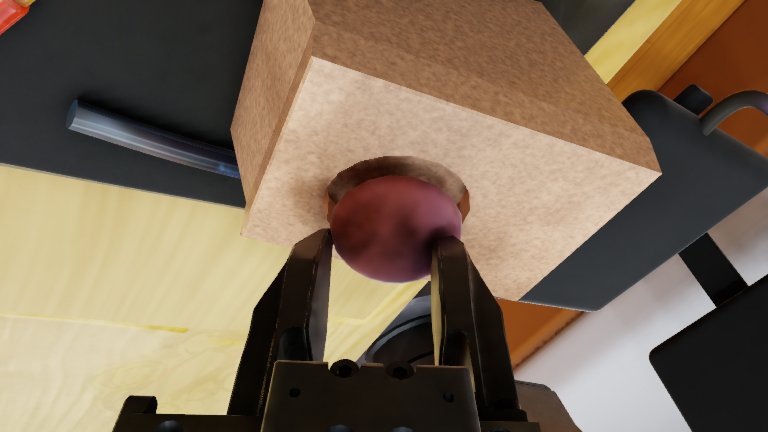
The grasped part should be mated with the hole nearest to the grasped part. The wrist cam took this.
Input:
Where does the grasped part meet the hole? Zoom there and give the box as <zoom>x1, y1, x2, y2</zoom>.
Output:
<zoom>290, 100, 530, 340</zoom>
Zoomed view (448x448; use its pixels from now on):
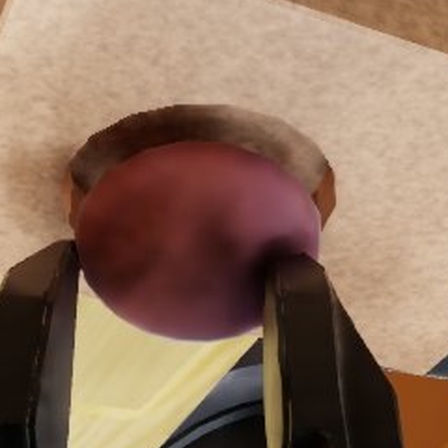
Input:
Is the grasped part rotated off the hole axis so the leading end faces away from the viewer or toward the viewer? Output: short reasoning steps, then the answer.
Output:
Leading end at [197, 229]
10 mm back along its center line: [198, 272]
If it were straight, that would be at [198, 279]
The difference has a component of 5.9 px toward the viewer
At about 3.72 px/mm, that's 5.9 / 3.72 = 1.6 mm
Its tail end leans asin(1.6 / 10) = 9° that way, so its leading end points away from the viewer
Final answer: Away
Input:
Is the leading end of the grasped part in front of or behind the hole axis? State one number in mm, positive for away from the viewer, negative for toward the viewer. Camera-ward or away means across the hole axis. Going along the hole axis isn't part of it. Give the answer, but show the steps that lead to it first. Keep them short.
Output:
Leading end at [197, 229], hole at [198, 199]
Gap along the axis ≈ 3.3 mm
Pushed straight in, it lands at [197, 213]
Its miss has a component of 13.0 px away from the viewer
Scale that way ≈ 3.86 px/mm
Offset = 13.0 / 3.86 = 3.4 mm
Final answer: +3.4
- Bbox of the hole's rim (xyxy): [61, 103, 335, 279]
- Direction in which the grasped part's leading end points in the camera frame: [0.01, -0.67, 0.74]
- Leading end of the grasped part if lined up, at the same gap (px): [198, 216]
